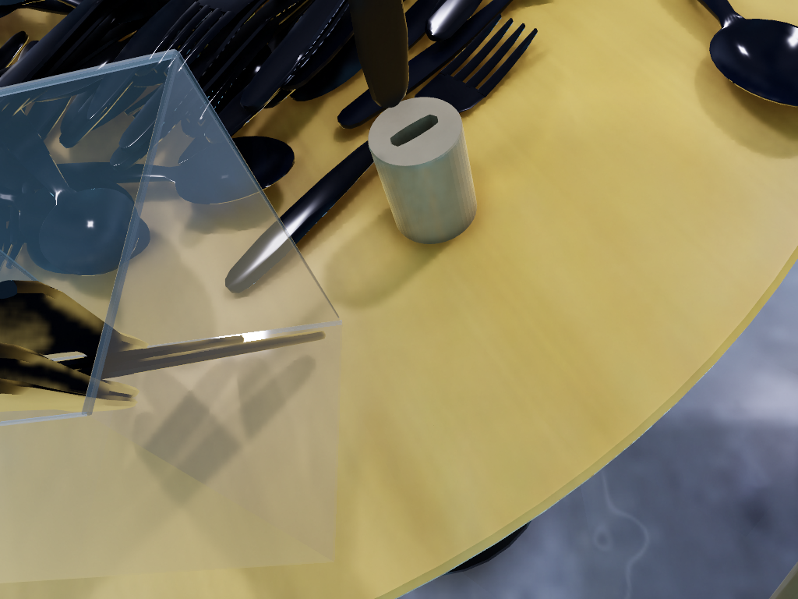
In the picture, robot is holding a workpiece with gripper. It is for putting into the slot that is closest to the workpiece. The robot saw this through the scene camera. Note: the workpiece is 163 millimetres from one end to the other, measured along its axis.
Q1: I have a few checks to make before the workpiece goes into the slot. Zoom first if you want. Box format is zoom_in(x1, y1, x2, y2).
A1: zoom_in(330, 0, 570, 240)
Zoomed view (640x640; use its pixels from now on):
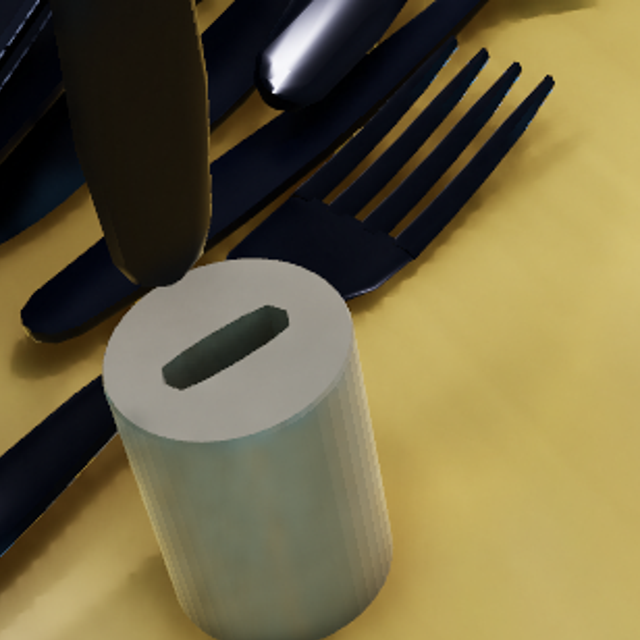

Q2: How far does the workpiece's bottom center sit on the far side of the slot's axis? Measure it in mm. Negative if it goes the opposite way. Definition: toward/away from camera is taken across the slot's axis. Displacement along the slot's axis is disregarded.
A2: -1.6

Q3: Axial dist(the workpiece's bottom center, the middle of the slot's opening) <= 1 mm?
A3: No

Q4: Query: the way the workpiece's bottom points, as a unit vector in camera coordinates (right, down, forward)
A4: [0.14, 0.45, 0.88]

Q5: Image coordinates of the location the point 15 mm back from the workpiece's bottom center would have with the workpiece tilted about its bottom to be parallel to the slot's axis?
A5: (134, 150)

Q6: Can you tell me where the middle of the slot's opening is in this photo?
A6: (225, 347)

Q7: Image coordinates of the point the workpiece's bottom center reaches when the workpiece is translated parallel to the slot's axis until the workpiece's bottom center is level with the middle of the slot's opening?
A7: (196, 366)

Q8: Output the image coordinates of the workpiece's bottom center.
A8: (170, 274)

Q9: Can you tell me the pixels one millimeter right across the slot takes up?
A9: 9.4

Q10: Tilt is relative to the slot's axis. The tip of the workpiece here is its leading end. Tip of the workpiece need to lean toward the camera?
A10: Yes

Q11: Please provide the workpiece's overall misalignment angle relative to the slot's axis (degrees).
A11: 7
